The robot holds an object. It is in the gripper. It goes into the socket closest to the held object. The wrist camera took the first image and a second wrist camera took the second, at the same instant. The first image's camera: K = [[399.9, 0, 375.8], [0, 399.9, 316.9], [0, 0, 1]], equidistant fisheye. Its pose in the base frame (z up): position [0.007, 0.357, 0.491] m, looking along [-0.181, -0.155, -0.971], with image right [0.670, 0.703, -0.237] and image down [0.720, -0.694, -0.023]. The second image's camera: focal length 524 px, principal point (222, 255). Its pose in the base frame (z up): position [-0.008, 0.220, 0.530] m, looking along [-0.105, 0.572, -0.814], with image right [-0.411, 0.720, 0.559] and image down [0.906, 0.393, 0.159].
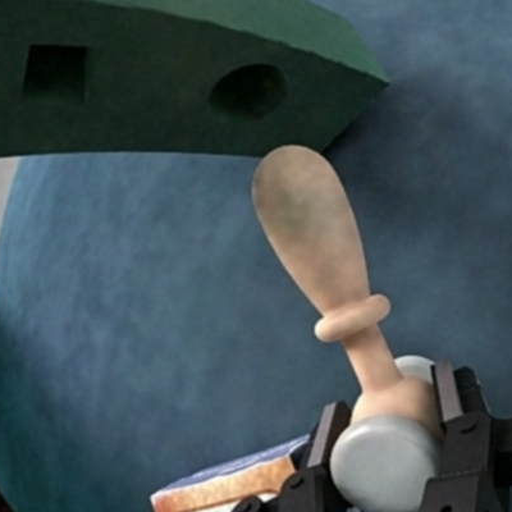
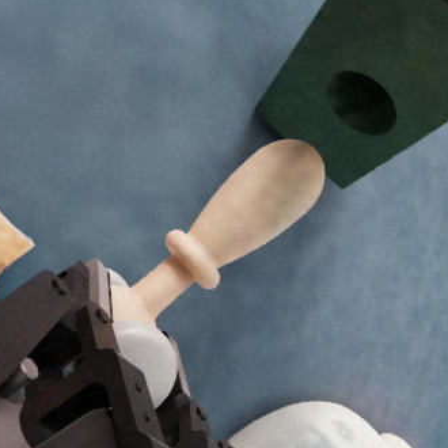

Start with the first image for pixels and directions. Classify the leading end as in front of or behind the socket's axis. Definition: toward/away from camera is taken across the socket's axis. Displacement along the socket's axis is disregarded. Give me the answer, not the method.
Behind
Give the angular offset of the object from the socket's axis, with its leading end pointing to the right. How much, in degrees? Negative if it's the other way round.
-0.6
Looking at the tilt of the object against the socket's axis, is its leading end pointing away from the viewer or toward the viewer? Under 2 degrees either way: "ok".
Toward
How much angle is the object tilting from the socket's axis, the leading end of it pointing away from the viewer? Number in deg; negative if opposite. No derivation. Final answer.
-12.1
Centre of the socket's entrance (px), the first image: (248, 95)
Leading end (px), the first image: (278, 151)
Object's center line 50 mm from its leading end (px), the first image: (333, 275)
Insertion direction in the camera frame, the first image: [-0.41, -0.90, 0.12]
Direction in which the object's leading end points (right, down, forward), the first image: [-0.41, -0.91, -0.09]
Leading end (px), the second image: (315, 152)
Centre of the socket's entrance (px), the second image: (360, 104)
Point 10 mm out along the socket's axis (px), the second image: (347, 120)
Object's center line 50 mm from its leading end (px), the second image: (223, 232)
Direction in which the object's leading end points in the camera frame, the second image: [0.75, -0.65, 0.13]
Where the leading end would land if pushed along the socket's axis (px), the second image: (352, 107)
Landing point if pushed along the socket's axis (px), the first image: (256, 99)
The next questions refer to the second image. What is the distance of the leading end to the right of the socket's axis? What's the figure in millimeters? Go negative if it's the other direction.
-1.6
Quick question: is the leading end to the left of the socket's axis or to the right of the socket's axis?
Left
